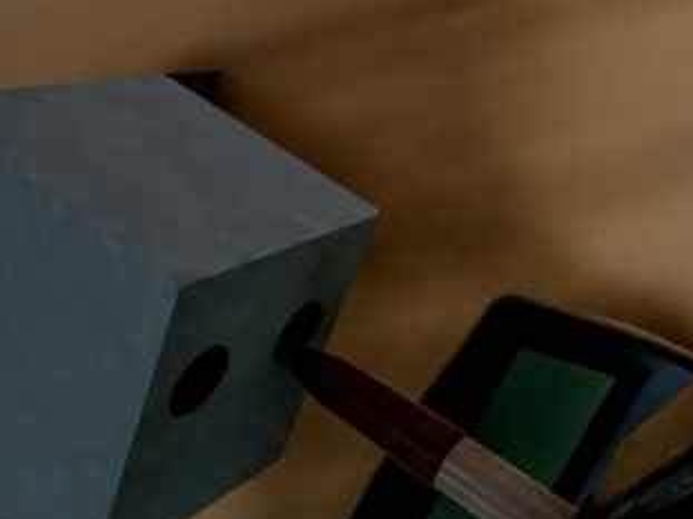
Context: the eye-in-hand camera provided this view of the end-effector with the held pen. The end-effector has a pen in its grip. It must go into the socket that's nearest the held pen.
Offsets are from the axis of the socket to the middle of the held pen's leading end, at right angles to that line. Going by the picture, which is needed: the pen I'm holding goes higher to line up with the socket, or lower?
higher
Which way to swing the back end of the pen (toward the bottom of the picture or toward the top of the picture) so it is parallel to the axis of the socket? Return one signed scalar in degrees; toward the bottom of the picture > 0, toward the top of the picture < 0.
1
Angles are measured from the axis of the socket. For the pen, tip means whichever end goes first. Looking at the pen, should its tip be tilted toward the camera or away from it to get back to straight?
toward
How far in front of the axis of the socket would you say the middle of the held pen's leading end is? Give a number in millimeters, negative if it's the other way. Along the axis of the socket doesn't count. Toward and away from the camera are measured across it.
0
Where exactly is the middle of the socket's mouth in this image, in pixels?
(297, 332)
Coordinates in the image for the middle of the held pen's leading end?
(288, 352)
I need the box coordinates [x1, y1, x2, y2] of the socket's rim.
[272, 300, 321, 364]
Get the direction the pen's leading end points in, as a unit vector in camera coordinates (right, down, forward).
[-0.81, -0.52, 0.27]
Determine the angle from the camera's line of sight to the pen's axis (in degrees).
66 degrees
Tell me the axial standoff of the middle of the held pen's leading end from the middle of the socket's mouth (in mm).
1 mm
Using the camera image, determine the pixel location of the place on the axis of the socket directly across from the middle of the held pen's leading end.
(301, 335)
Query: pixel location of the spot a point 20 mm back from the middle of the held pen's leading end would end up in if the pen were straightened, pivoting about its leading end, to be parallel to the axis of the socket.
(382, 416)
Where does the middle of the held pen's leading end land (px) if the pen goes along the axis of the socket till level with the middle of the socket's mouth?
(285, 349)
